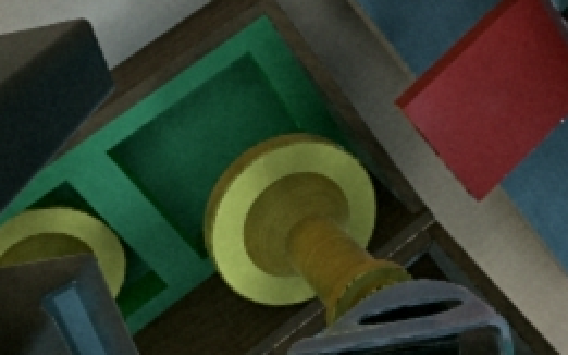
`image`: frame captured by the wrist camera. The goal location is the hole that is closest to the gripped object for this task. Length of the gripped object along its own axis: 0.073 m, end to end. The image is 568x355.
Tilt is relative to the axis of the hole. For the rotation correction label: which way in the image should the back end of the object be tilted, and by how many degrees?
Left, 1.6°
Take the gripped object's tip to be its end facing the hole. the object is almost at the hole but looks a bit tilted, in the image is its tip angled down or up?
its tip is angled down.
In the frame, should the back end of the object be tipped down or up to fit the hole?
down
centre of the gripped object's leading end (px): (288, 215)
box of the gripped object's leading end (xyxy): [203, 132, 365, 293]
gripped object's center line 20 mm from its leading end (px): (322, 252)
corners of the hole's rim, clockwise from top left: (103, 152), (249, 49), (329, 166), (202, 261)
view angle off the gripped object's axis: 31.8°
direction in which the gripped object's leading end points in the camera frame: [-0.47, -0.26, 0.84]
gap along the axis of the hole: 33 mm
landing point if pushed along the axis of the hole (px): (246, 156)
